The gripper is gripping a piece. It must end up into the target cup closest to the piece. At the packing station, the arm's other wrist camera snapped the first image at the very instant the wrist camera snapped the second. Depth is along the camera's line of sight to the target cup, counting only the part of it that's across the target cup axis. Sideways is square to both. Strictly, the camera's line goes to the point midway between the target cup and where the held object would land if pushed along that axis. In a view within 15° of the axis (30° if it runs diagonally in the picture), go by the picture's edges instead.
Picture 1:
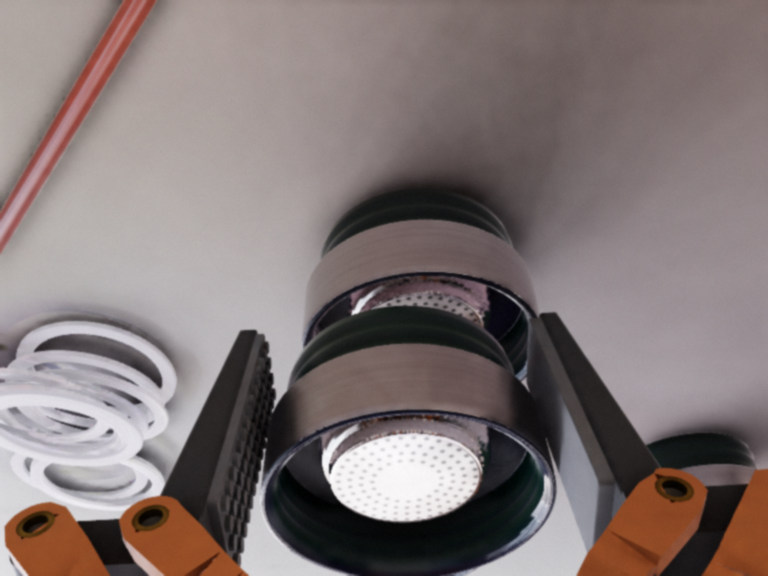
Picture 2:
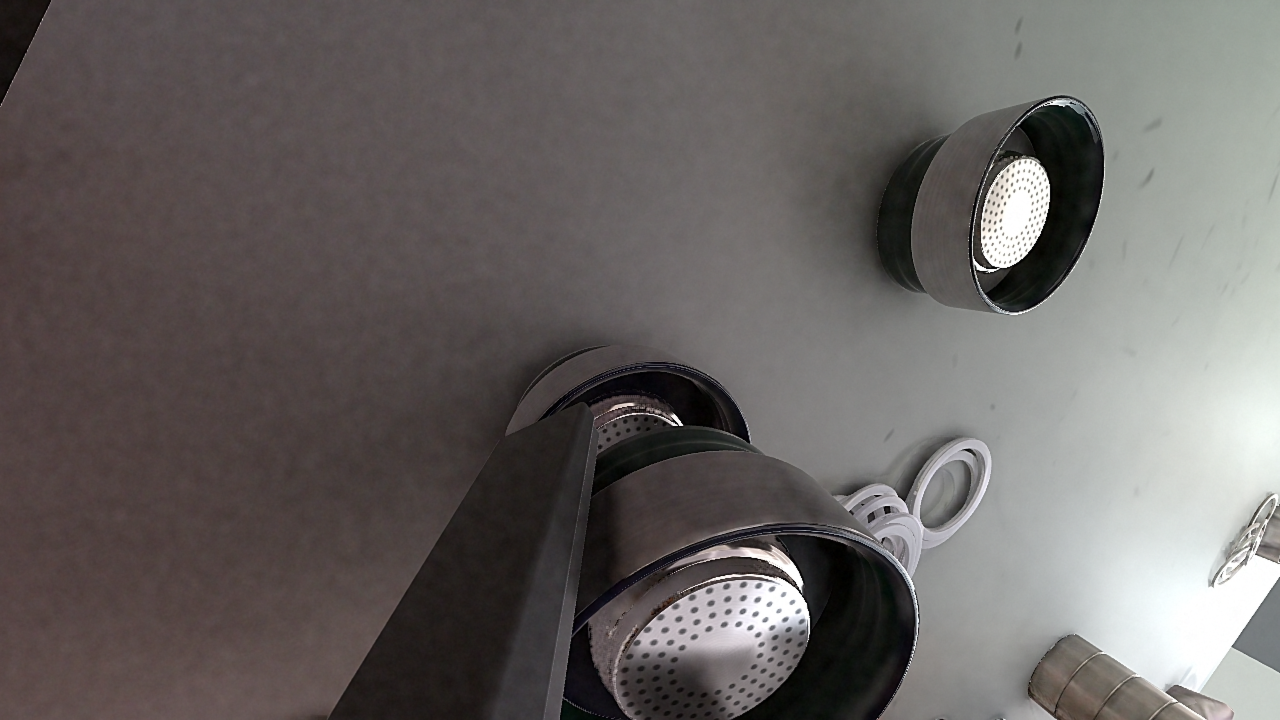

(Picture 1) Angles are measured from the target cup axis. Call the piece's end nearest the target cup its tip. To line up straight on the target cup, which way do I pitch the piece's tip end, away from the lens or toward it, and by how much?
Toward the lens, 8.7°
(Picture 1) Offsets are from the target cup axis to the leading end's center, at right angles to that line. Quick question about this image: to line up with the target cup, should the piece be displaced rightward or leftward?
It should be displaced rightward.
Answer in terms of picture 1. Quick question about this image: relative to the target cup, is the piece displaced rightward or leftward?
It's displaced leftward.
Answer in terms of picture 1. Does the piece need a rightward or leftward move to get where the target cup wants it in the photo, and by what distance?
Rightward, 6.4 mm
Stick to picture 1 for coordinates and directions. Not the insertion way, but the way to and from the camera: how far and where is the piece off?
1.4 mm too close to the camera
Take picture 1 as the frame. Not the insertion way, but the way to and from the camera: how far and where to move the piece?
1.4 mm farther from the camera
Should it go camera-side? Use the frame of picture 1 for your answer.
No.
